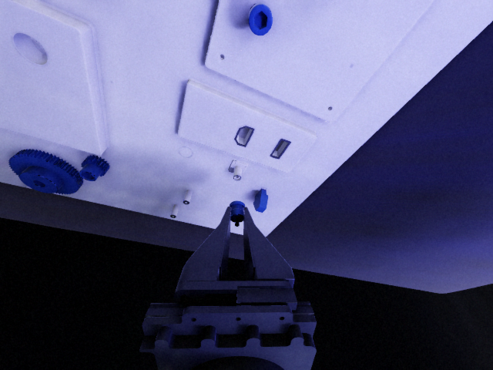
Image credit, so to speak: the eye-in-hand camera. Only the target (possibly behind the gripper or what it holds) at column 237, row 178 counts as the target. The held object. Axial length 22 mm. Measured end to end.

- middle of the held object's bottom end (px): [237, 205]
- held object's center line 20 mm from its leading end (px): [236, 223]
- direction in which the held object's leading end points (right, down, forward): [-0.01, -0.72, 0.70]
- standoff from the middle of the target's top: 33.9 mm
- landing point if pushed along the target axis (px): [238, 179]
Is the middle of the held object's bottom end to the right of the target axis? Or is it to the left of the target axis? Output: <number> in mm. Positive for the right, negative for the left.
1.7
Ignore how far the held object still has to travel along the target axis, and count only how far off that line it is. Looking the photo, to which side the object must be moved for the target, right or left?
Left
